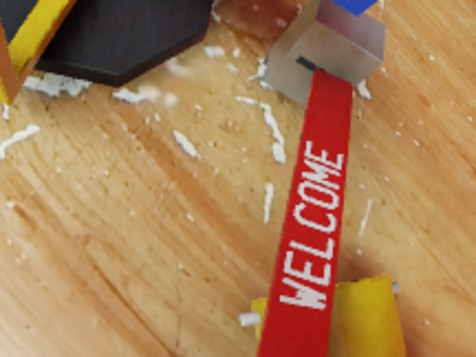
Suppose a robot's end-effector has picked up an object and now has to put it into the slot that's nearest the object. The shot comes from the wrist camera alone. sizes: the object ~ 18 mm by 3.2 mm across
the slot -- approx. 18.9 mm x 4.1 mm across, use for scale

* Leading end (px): (333, 76)
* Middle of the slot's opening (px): (316, 69)
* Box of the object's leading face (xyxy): [314, 66, 352, 85]
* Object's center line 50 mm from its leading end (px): (322, 159)
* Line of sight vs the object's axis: 35.6°
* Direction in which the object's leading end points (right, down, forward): [0.15, -0.58, 0.80]
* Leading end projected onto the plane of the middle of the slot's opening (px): (334, 70)
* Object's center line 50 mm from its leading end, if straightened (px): (316, 170)
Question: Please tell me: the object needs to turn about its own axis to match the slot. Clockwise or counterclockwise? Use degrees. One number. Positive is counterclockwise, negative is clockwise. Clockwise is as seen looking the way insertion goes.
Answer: -11.1
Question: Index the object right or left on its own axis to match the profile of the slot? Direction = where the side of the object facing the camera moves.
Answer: Right
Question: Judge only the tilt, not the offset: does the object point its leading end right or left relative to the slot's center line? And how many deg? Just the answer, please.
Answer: Left, 1.3°
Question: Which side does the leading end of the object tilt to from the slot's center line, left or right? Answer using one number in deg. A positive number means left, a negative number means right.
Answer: 1.3
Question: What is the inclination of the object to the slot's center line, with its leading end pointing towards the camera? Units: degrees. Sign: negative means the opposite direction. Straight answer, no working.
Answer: -6.9
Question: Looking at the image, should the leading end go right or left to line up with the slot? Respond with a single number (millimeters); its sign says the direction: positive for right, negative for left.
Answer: -8
